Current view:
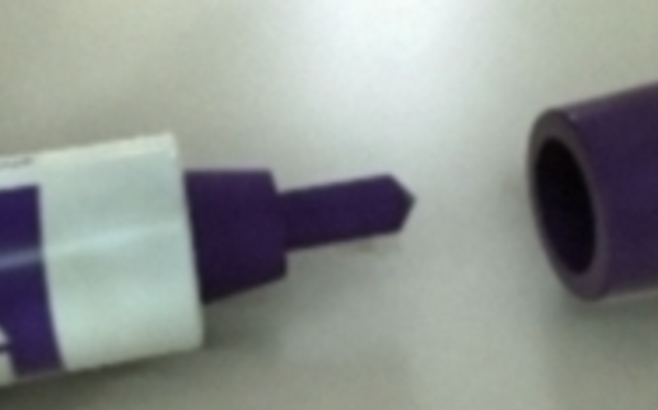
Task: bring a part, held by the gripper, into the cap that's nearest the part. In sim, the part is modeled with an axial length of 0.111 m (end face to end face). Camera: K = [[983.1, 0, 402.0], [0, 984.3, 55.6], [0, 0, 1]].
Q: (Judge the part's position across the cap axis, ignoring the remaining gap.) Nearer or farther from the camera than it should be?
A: farther
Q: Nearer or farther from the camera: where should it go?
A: nearer
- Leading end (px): (416, 198)
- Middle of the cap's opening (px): (563, 205)
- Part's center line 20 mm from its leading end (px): (177, 239)
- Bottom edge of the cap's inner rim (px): (579, 275)
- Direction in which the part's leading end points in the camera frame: [0.96, -0.13, 0.25]
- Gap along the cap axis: 10.4 mm
